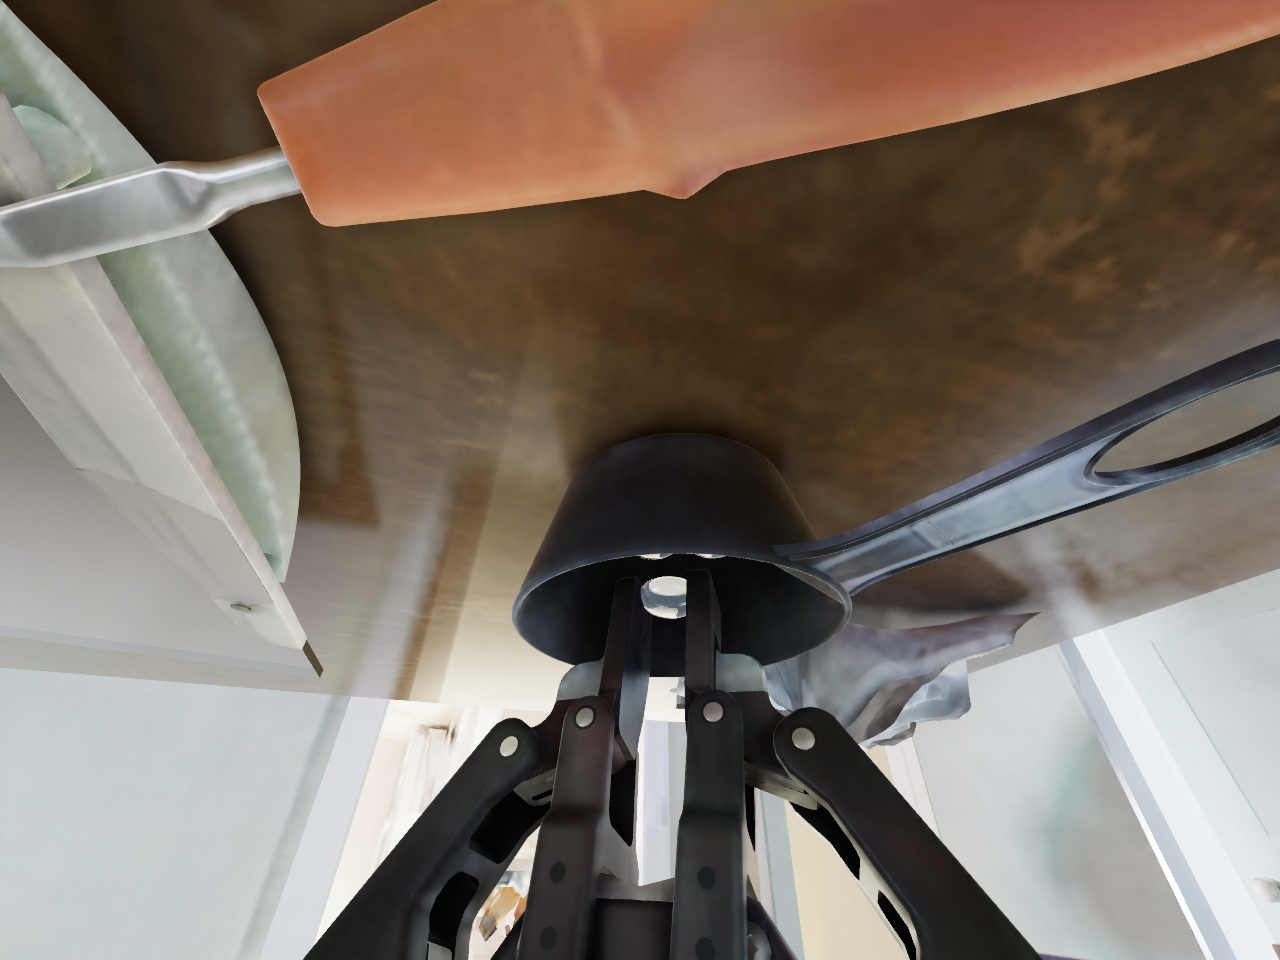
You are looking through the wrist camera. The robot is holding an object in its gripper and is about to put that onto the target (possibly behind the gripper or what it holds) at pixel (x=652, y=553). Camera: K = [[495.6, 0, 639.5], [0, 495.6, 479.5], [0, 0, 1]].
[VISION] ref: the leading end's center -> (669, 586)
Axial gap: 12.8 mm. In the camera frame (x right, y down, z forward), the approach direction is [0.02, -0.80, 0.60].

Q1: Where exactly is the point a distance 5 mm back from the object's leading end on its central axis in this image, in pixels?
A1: (669, 601)
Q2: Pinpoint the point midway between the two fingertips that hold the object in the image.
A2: (669, 593)
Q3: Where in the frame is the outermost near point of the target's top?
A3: (652, 545)
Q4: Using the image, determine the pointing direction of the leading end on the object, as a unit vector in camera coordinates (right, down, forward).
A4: [0.04, -0.79, 0.62]
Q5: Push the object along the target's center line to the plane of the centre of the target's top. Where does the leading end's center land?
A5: (668, 550)
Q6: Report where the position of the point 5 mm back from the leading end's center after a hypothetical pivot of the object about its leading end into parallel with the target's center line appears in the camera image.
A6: (669, 601)
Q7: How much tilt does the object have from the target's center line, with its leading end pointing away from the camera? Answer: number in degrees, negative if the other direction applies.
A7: 1.2
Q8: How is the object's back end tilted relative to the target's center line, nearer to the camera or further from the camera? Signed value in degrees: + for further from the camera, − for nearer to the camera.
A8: -1.2
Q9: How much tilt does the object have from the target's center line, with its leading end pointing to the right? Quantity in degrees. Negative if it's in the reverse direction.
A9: 1.0
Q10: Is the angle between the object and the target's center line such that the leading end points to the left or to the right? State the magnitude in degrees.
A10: 1.0° right
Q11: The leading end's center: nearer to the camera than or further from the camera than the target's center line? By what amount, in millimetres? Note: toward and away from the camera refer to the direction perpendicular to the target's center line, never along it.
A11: 2.3 mm nearer
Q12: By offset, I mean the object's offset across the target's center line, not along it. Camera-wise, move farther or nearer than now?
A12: Farther
